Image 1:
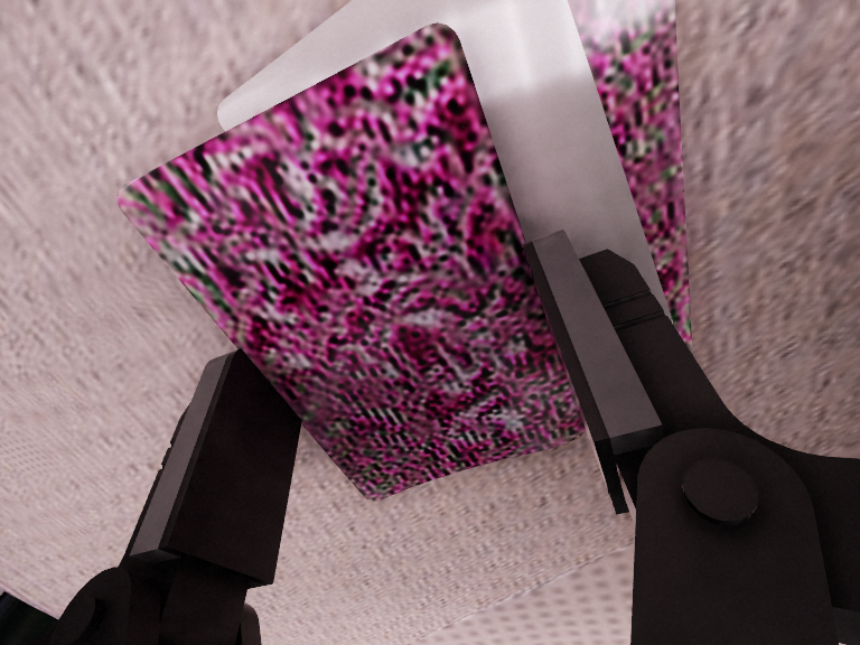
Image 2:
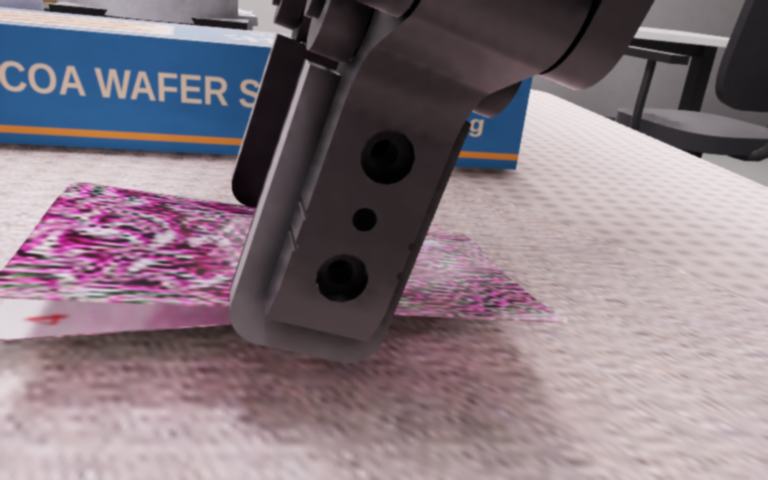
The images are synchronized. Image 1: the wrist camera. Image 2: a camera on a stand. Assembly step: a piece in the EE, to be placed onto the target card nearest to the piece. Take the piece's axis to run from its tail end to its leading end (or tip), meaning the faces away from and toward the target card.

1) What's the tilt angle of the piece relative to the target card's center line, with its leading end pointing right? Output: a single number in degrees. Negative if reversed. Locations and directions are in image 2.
-5
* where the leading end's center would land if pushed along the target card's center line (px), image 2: [288, 296]
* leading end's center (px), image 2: [290, 257]
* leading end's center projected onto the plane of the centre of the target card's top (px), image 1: [404, 313]
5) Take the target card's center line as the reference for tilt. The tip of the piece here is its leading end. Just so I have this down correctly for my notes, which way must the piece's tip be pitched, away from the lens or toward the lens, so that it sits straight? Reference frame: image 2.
Away
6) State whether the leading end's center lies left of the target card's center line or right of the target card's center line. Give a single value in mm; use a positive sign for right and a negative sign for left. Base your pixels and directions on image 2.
9.1
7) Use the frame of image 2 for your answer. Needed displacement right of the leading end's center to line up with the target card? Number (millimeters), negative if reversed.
-9.1
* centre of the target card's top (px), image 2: [244, 257]
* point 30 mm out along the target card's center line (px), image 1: [478, 336]
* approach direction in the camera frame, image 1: [0.07, -0.53, 0.85]
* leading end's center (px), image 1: [398, 335]
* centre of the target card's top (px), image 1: [474, 249]
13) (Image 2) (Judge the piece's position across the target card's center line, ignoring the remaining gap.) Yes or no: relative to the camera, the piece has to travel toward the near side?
No
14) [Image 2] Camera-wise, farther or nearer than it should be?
Nearer
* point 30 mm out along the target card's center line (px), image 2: [248, 119]
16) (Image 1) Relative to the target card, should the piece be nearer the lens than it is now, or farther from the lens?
Nearer
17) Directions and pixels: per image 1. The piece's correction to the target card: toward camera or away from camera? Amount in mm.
Toward camera, 16.2 mm.
